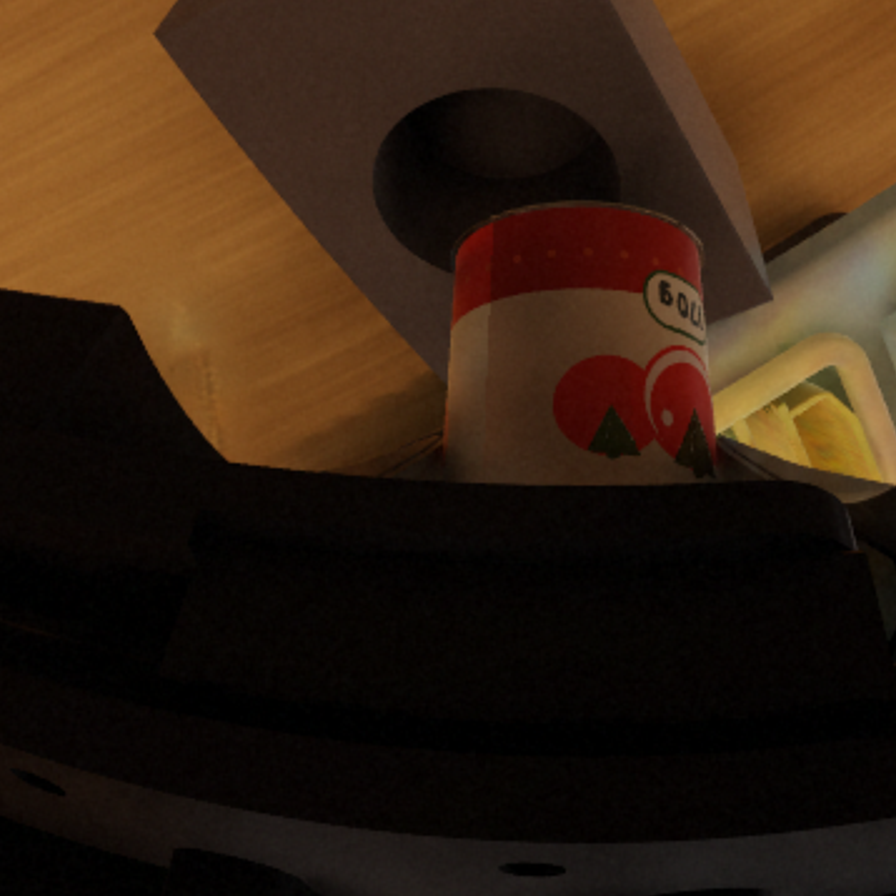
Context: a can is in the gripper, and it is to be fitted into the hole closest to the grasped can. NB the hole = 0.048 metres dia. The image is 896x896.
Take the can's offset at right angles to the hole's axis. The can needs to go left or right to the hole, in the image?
Left
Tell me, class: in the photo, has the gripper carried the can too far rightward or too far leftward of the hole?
It has carried it too far rightward.
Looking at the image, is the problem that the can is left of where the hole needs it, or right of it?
It's right of it.
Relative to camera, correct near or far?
Near
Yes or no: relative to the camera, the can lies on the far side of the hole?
Yes
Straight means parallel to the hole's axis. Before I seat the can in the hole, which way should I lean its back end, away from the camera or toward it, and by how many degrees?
Toward the camera, by 19 degrees.
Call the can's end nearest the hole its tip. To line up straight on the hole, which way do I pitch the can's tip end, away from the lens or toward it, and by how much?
Away from the lens, 19°
